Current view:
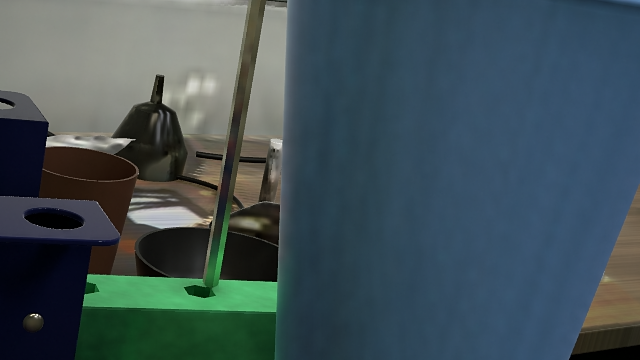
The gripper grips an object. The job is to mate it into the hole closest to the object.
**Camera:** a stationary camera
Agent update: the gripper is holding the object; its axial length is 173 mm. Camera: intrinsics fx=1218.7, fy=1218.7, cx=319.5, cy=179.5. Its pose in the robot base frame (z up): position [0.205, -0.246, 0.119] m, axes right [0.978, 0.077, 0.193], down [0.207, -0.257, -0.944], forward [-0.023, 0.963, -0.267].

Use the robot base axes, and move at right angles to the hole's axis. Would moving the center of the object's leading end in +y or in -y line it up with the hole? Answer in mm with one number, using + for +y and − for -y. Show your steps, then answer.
Move right ≈ -2.5 mm, along [0.99, 0.10, 0.00]
Move away from the camera ≈ -5.0 mm, along [-0.10, 0.99, 0.00]
y: -2.5 × 0.1 + -5.0 × 0.99 = -5.2 mm
Answer: -5.2
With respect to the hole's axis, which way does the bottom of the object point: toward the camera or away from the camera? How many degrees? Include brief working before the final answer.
Bottom at [209, 285]
50 mm back along its center line: [235, 112]
If it were straight, that would be at [241, 114]
The difference has a component of 1.5 px away from the camera
At about 0.84 px/mm, that's 1.5 / 0.84 = 1.8 mm
Its back end leans asin(1.8 / 50) = 2° that way, so its bottom points toward the camera
Answer: Toward, 2 deg
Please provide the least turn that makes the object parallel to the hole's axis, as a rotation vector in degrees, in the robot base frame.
[2, 2, 0]
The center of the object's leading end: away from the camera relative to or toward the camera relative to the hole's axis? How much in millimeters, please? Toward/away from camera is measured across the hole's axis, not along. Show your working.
Bottom at [209, 285], hole at [199, 291]
Gap along the axis ≈ 0.3 mm
Pushed straight in, it lands at [209, 286]
Its miss has a component of 6.6 px away from the camera
Scale that way ≈ 1.33 px/mm
Offset = 6.6 / 1.33 = 5.0 mm
Answer: Away, 5.0 mm
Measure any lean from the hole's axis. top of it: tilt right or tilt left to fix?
right
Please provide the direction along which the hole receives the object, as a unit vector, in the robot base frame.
[0.00, 0.00, -1.00]
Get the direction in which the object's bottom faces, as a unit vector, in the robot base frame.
[0.04, -0.03, -1.00]
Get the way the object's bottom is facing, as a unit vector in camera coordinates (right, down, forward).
[-0.16, 0.96, 0.23]
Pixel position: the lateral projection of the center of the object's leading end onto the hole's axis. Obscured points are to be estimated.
[199, 290]
